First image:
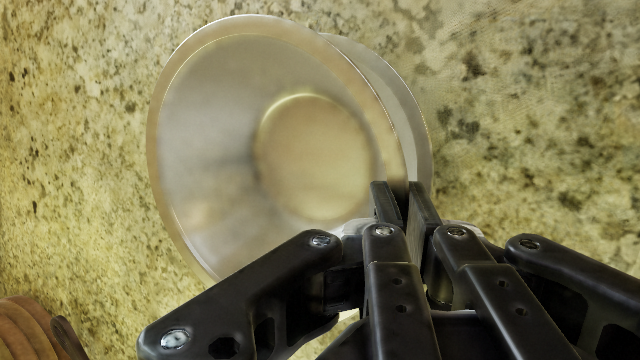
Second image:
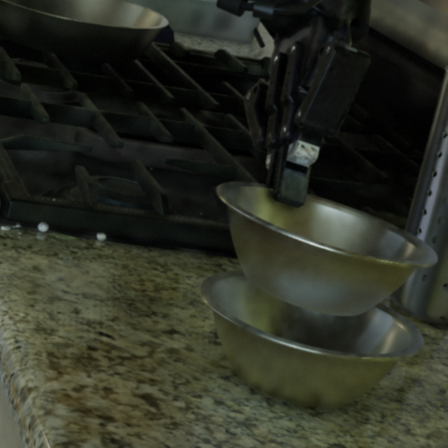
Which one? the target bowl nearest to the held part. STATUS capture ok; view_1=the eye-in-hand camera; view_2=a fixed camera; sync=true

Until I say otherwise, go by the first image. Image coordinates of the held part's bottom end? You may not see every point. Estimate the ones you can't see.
(311, 160)
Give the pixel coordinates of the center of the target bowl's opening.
(307, 164)
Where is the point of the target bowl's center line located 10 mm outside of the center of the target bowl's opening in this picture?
(297, 167)
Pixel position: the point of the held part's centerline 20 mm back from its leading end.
(290, 169)
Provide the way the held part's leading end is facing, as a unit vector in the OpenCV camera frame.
[0.51, -0.25, 0.82]
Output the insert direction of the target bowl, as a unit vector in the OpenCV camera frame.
[0.51, -0.17, 0.84]
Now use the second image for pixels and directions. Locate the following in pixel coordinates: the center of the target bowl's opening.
(311, 311)
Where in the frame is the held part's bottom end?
(302, 293)
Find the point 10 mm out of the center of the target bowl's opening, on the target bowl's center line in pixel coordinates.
(315, 296)
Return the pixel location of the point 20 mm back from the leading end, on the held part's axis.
(312, 264)
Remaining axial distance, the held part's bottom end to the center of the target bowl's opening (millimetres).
8.5 mm
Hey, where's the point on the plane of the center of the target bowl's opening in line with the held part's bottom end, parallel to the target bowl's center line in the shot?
(299, 306)
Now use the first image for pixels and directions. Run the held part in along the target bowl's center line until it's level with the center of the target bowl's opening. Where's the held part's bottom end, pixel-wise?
(320, 158)
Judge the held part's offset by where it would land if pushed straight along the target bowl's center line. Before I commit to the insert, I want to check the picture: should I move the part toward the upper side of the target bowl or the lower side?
Move it toward the lower side in the picture.
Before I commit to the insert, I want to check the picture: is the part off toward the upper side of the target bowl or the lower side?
It's off toward the upper side in the picture.
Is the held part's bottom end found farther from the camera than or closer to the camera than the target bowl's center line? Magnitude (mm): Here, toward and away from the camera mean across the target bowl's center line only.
9.0 mm closer
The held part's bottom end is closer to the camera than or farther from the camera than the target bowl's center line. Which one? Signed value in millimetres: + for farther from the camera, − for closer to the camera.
-9.0
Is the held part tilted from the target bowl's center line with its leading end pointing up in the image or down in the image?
up
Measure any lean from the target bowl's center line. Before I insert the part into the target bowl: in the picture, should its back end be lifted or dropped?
Lifted
